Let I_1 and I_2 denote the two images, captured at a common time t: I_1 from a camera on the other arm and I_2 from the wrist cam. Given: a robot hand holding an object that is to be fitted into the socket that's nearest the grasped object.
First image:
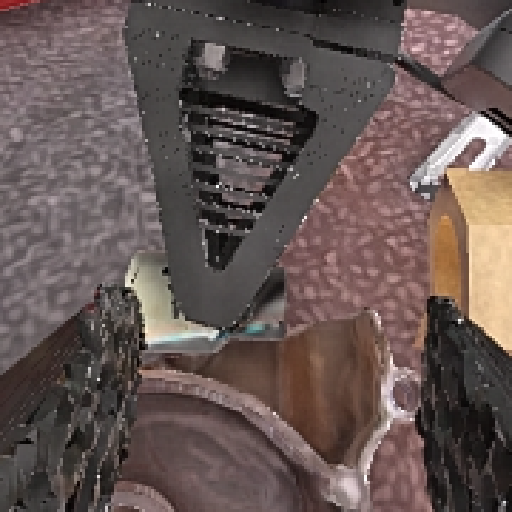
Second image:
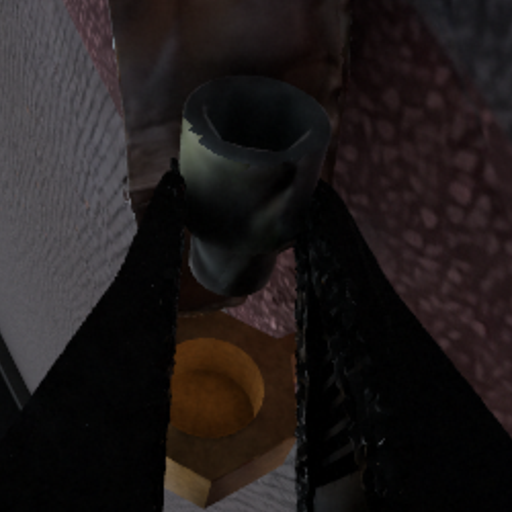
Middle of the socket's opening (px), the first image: [446, 273]
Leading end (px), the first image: [286, 303]
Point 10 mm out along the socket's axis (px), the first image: [409, 272]
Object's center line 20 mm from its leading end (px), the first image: [214, 301]
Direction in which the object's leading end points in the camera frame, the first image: [1.00, 0.01, -0.03]
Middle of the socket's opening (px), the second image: [208, 385]
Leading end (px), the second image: [231, 264]
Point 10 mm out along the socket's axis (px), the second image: [210, 369]
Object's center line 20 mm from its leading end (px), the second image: [242, 203]
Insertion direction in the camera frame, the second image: [-0.15, 0.69, 0.71]
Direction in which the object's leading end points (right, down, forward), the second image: [-0.15, 0.70, 0.70]
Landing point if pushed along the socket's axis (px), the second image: [215, 356]
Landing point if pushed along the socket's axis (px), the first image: [444, 308]
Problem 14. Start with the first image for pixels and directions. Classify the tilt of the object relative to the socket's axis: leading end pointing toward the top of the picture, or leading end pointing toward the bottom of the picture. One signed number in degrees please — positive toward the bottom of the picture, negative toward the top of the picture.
-1
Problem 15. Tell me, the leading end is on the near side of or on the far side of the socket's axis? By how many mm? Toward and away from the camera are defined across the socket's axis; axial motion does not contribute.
3.4 mm to the far side
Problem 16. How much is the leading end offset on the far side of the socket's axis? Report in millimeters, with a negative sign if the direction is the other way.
3.4
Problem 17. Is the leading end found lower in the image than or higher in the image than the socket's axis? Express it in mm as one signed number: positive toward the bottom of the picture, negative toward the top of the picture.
9.2
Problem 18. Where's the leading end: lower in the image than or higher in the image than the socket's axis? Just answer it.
Lower
